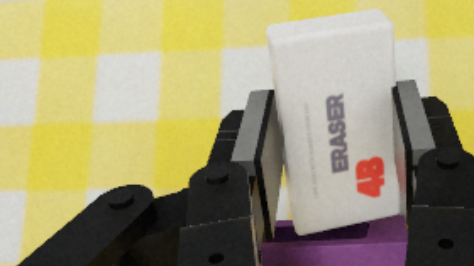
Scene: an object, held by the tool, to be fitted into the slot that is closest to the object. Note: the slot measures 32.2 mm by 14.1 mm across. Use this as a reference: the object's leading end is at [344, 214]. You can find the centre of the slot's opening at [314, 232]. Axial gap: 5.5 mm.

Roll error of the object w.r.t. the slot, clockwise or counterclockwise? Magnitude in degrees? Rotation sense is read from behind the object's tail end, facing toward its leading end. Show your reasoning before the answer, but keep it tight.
Across its leading end, its midline runs from [293, 225] to [394, 203]
Matched to the slot, that would run from [293, 214] to [397, 214]
So it's rolled about 19° counterclockwise
Final answer: Counterclockwise, 19°

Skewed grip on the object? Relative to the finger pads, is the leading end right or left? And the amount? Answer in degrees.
0°

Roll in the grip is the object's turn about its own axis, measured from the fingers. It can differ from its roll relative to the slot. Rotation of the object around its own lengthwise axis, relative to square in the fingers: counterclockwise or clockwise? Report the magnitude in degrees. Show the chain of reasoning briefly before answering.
Across its leading end, its midline runs from [293, 225] to [394, 203]
Square in the fingers, that would run from [292, 217] to [397, 210]
So it's rolled about 13° counterclockwise
Final answer: Counterclockwise, 13°

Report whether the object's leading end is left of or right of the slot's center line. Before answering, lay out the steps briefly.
Leading end at [344, 214], slot at [314, 232]
Gap along the axis ≈ 5.5 mm
Pushed straight in, it lands at [346, 232]
Its miss has a component of 32.3 px right
Scale that way ≈ 3.39 px/mm
Offset = 32.3 / 3.39 = 9.5 mm
Final answer: Right

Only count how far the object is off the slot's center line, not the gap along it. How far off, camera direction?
2.8 mm too close to the camera.

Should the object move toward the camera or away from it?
away

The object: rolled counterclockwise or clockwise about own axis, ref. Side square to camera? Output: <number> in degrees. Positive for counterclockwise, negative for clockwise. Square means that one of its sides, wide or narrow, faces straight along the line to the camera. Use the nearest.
+11

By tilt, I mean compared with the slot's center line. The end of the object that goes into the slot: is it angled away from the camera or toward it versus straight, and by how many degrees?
Away from the camera, 20°

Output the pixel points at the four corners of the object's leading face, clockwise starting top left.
[289, 212], [388, 191], [401, 216], [297, 238]

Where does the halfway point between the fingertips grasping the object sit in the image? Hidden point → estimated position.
[335, 127]

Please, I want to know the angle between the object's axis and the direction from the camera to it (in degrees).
53°

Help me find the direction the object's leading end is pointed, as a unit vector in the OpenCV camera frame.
[0.07, 0.89, 0.44]

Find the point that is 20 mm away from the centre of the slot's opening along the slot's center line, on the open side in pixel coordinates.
[307, 166]

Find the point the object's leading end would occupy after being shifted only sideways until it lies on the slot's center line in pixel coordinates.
[312, 214]

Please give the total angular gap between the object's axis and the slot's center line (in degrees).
20°
